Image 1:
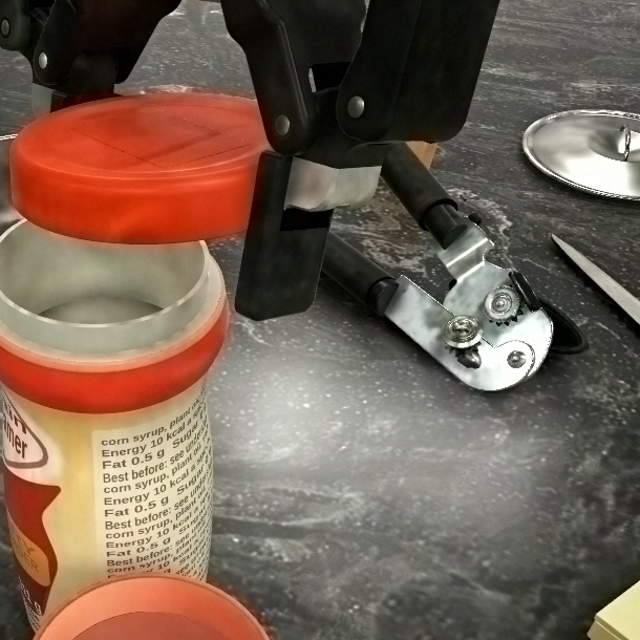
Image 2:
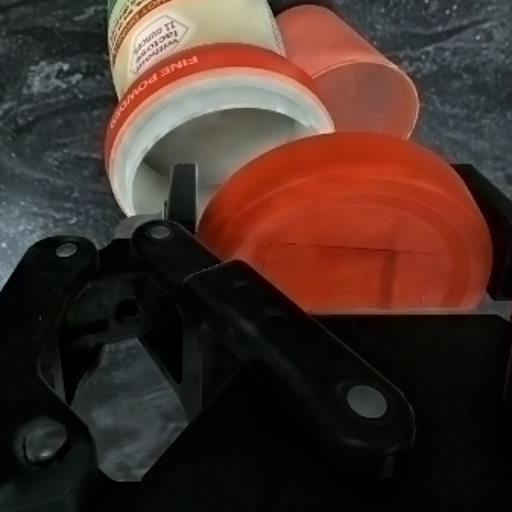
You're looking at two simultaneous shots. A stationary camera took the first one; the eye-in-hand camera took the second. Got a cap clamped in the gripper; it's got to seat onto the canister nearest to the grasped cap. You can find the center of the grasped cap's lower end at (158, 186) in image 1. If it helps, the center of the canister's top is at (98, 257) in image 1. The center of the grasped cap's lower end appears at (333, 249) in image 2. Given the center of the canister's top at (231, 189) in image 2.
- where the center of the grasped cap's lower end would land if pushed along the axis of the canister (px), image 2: (301, 174)
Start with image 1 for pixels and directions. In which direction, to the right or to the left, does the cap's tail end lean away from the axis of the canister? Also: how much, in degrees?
2° left
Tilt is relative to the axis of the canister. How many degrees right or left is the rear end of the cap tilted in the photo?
2° left.
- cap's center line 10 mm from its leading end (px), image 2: (341, 277)
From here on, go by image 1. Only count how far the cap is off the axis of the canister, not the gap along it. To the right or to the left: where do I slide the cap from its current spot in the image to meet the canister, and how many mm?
To the left, 16.5 mm
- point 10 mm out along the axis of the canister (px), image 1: (97, 227)
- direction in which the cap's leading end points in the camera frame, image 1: [0.05, 0.82, 0.57]
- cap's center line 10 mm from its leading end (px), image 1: (157, 147)
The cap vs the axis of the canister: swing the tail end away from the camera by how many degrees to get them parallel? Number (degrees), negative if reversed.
-10
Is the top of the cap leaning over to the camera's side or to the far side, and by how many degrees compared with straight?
To the far side, 10 degrees.
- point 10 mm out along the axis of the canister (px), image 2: (238, 212)
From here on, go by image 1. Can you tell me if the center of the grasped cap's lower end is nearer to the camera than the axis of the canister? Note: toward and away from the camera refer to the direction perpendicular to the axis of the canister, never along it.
yes
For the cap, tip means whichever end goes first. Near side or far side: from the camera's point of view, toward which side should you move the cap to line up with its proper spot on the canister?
Far side
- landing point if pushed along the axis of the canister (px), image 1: (157, 286)
